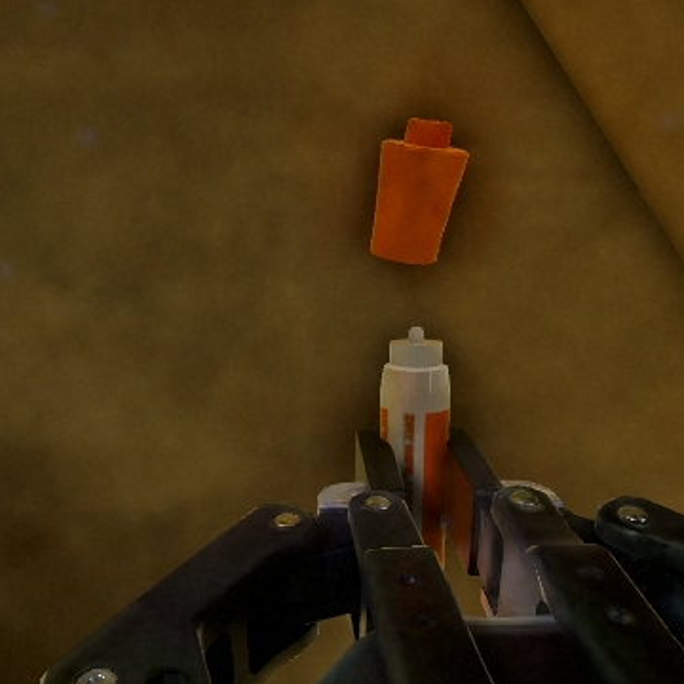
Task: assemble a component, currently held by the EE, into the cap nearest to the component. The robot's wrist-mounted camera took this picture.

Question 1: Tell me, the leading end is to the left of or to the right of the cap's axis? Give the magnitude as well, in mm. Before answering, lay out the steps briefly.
Leading end at (416, 326), cap at (402, 254)
Gap along the axis ≈ 17.2 mm
Pushed straight in, it lands at (432, 258)
Its miss has a component of 30.1 px right
Scale that way ≈ 4.36 px/mm
Offset = 30.1 / 4.36 = 6.9 mm
So: 6.9 mm right
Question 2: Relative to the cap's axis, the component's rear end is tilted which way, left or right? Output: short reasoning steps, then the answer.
Leading end at (416, 326)
30 mm back along its center line: (413, 443)
If it were straight, that would be at (391, 430)
The difference has a component of 22.9 px right
At about 3.9 px/mm, that's 22.9 / 3.9 = 5.9 mm
Its rear end leans asin(5.9 / 30) = 11° that way, so its leading end points left
So: Right
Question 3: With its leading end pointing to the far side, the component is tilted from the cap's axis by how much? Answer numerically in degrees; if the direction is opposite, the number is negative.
12
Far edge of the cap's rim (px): (404, 248)
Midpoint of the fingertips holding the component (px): (407, 460)
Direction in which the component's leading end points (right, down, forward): [-0.03, -0.98, -0.22]
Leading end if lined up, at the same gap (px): (387, 323)
